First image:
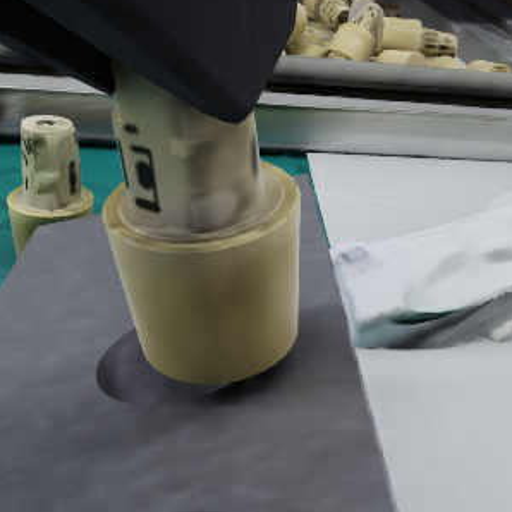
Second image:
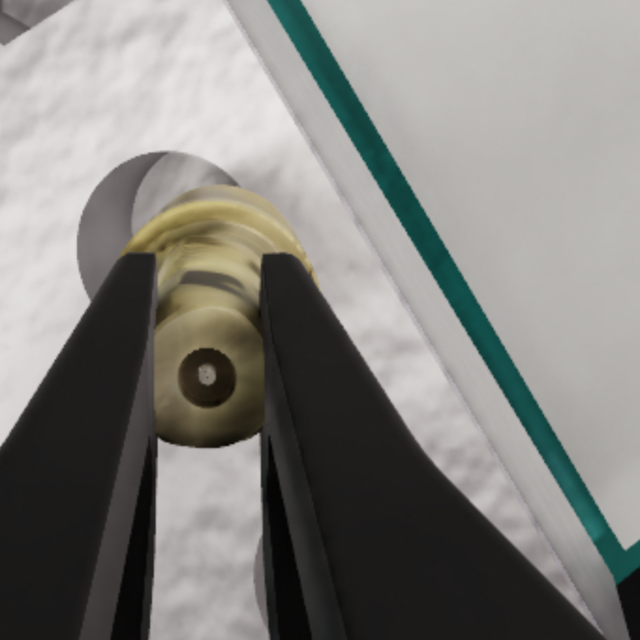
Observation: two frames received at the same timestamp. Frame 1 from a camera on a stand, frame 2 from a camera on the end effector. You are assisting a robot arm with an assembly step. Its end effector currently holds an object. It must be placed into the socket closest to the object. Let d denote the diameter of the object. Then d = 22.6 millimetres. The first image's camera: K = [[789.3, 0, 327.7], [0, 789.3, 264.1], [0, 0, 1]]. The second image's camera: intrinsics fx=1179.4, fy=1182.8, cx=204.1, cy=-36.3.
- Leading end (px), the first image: [220, 333]
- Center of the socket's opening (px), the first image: [185, 349]
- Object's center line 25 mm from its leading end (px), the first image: [196, 153]
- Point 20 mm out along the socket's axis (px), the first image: [146, 213]
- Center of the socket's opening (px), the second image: [169, 251]
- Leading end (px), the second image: [221, 268]
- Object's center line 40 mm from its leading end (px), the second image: [204, 376]
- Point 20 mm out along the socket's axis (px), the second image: [121, 278]
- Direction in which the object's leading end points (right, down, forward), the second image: [0.05, 0.03, 1.00]
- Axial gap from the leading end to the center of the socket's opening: 4.1 mm
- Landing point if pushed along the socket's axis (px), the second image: [228, 263]
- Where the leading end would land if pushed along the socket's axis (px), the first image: [227, 360]
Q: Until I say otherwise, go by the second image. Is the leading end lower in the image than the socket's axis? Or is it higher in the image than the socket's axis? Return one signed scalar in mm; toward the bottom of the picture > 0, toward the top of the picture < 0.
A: 1.2
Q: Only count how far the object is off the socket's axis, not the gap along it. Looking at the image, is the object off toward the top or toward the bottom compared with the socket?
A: It's off toward the bottom of the image.
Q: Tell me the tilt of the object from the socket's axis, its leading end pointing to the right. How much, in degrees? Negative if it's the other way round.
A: -10
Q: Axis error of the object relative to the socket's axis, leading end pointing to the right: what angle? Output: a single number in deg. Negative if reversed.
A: -10
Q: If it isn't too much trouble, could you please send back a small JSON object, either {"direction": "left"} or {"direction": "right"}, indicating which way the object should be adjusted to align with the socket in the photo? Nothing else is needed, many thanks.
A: {"direction": "left"}
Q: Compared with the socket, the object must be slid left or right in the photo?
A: Left
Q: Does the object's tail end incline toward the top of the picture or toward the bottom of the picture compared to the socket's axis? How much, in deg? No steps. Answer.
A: Down, 4°
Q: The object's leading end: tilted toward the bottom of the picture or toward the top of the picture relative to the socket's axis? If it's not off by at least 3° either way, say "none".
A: Up
